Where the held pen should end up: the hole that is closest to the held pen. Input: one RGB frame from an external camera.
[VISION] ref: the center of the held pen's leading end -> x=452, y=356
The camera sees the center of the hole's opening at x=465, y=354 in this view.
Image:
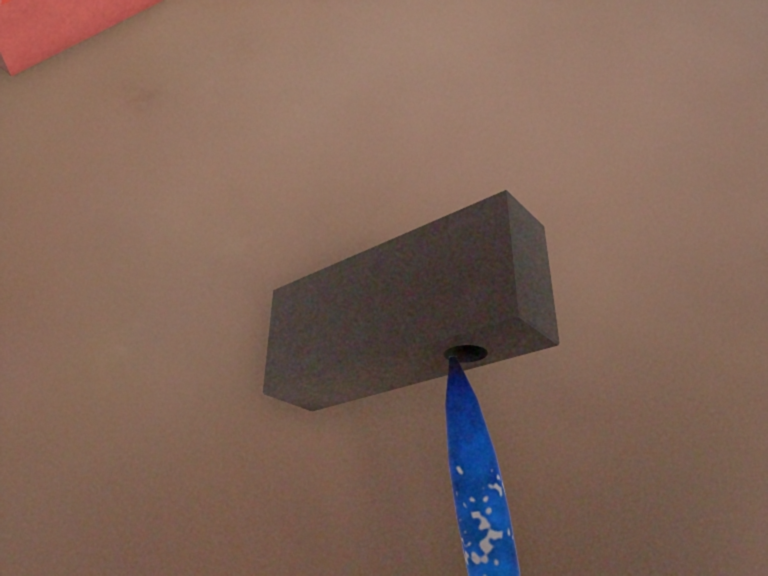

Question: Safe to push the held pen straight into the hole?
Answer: Not yet. Tilt the held pen's tail end 8° left and 16° to the near side, pivoting on its leading end. Shift the held pen 0.0029 m right and 0.0029 m to the far side. Then slide it straight in.
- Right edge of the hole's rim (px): x=488, y=353
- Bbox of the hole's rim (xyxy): [443, 345, 487, 362]
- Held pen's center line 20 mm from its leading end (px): x=469, y=447
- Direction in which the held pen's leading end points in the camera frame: [-0.16, -0.96, 0.24]
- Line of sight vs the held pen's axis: 83°
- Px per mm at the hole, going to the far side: 1.7
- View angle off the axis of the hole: 67°
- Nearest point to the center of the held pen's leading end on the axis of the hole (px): x=465, y=360
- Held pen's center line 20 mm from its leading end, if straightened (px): x=456, y=445
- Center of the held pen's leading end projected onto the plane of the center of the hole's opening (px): x=452, y=349
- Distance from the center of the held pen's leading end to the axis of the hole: 0.0041 m
